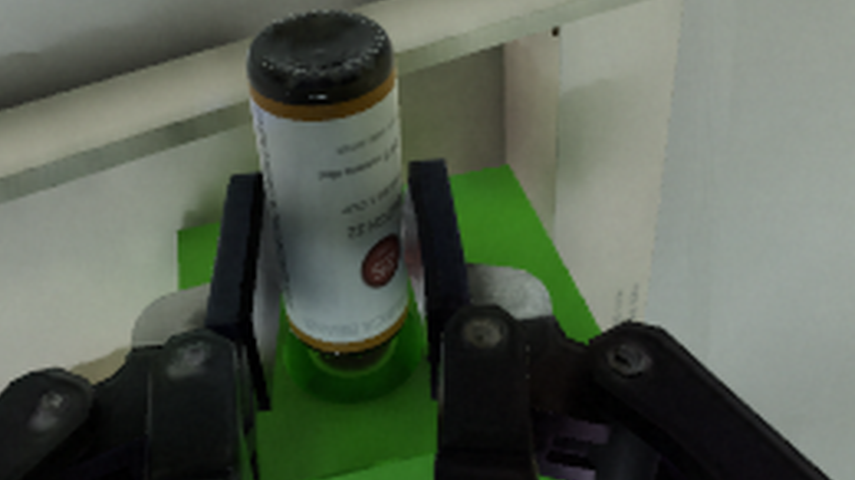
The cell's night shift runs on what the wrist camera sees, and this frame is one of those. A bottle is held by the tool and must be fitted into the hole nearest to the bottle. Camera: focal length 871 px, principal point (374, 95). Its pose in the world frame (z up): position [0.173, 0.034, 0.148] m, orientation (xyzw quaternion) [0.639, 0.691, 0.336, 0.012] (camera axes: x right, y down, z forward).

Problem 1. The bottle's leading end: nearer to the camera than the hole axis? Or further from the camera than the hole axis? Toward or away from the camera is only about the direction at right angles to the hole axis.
nearer

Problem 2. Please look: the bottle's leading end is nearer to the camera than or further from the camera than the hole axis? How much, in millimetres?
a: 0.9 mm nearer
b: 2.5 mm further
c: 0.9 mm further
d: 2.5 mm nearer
d

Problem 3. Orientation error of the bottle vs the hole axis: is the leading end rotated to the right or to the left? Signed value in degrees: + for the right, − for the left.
-1.2

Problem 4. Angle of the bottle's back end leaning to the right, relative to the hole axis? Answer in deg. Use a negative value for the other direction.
1.2

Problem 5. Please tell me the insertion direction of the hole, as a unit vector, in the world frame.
[0.96, 0.29, 0.00]

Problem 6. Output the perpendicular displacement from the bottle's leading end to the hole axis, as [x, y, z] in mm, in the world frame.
[-0.2, 0.8, -2.4]

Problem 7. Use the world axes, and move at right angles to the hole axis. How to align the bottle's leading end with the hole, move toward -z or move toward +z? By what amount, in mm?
-z, 2.4 mm

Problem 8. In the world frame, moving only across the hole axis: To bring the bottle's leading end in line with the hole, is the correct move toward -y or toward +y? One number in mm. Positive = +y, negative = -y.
0.8

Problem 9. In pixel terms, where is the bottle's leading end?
(352, 340)

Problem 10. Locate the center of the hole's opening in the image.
(353, 344)

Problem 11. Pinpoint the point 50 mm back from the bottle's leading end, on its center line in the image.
(329, 143)

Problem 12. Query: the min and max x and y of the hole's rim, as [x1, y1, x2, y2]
[283, 292, 422, 404]

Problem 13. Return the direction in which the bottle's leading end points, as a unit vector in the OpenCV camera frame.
[0.06, 0.83, 0.55]

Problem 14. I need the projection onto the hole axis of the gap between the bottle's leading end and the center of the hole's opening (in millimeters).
4.3 mm

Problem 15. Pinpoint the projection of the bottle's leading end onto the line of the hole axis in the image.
(351, 330)

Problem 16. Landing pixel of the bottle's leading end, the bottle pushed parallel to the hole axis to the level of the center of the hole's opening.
(354, 354)

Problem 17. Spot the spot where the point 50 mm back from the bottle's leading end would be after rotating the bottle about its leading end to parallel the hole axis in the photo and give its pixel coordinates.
(323, 144)
